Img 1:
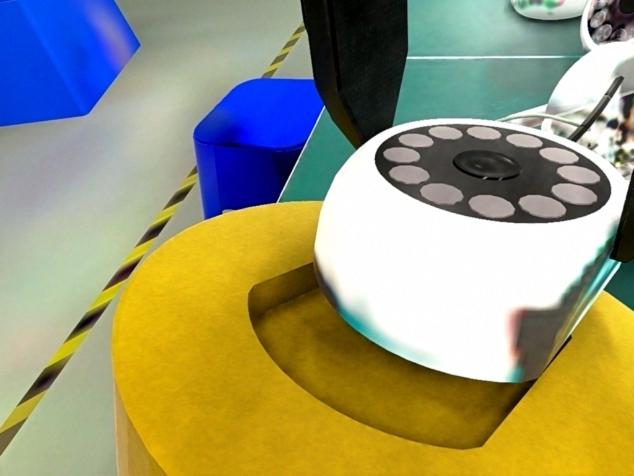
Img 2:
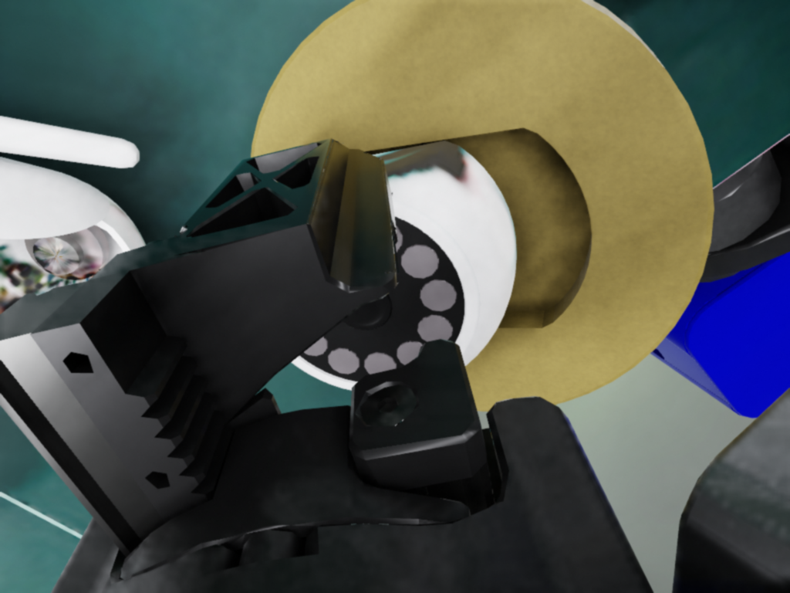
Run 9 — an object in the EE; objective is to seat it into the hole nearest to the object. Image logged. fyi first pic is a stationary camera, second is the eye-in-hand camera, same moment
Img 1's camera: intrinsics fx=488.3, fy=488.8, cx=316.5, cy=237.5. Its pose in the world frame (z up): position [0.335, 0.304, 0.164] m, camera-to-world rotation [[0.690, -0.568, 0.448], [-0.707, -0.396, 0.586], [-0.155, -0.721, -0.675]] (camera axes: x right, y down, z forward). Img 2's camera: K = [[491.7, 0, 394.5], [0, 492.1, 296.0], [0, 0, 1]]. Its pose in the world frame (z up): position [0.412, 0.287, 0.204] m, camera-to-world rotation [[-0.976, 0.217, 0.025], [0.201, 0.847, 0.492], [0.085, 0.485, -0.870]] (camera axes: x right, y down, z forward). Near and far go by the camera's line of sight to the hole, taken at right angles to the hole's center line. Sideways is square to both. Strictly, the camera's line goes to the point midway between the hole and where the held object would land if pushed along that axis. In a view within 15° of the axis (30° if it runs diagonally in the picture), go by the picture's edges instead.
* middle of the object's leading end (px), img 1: (464, 262)
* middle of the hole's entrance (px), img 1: (413, 311)
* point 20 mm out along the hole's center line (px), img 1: (433, 241)
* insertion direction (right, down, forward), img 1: [-0.15, 0.88, 0.44]
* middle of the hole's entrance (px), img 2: (447, 243)
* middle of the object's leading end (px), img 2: (380, 255)
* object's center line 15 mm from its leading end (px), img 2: (371, 279)
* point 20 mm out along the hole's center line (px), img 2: (430, 274)
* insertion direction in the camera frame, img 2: [0.32, -0.52, 0.79]
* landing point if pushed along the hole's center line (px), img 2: (390, 242)
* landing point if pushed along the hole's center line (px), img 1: (455, 291)
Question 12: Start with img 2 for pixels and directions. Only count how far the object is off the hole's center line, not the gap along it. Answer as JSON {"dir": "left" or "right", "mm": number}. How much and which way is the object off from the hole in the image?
{"dir": "left", "mm": 15.4}
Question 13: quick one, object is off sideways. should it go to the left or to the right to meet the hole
to the right
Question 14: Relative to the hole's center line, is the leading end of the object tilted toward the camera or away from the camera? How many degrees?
7° away
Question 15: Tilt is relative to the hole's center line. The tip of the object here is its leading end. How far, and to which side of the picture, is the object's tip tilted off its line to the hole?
8° to the left
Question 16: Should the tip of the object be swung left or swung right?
It should be swung right.
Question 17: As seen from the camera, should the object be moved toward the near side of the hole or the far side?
near
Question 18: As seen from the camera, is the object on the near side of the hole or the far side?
far
